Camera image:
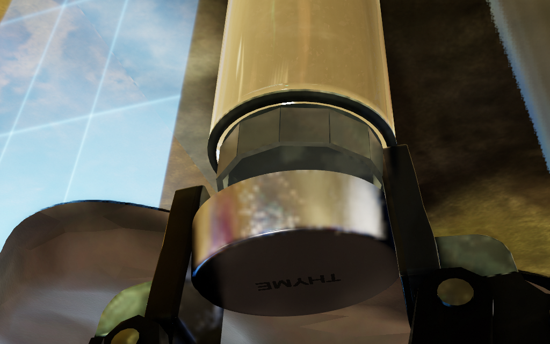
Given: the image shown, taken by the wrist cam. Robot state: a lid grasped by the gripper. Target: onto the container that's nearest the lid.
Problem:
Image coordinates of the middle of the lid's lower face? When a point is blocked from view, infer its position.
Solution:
x=293, y=226

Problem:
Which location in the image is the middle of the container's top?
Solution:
x=301, y=194

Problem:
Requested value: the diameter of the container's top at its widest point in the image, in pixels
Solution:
171 px

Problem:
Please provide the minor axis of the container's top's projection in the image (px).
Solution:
95 px

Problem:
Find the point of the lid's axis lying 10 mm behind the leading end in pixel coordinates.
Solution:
x=297, y=268

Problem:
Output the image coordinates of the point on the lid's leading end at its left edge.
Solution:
x=193, y=233

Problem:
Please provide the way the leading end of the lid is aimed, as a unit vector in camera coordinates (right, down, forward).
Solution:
[-0.07, -0.82, 0.56]

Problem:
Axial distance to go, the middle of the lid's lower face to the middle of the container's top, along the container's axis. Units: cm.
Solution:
0.6 cm

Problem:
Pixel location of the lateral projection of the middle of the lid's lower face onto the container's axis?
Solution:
x=300, y=218

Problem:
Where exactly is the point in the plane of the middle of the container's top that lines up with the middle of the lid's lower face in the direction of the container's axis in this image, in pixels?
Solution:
x=293, y=202

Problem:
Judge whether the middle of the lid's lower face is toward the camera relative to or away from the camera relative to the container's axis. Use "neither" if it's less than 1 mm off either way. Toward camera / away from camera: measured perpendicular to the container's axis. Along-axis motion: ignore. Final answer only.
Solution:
away

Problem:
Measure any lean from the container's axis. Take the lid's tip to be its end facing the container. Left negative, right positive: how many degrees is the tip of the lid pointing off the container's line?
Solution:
-6°

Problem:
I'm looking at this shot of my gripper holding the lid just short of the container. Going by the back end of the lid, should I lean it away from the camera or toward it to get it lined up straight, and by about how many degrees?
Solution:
Toward the camera, 2°

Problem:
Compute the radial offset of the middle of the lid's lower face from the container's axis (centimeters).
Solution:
0.4 cm
